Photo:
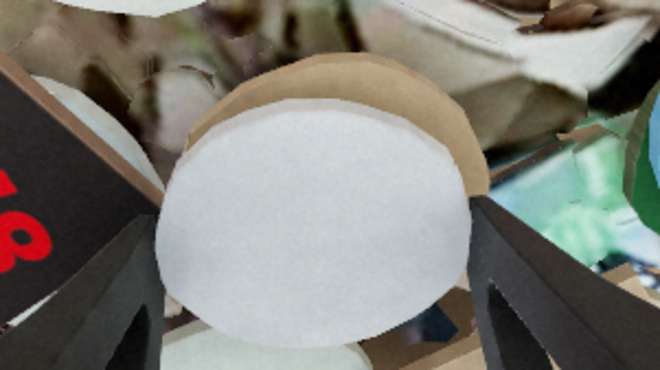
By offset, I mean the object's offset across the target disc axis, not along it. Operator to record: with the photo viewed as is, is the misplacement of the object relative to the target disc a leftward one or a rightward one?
Leftward

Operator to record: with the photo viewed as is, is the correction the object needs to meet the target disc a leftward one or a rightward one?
Rightward
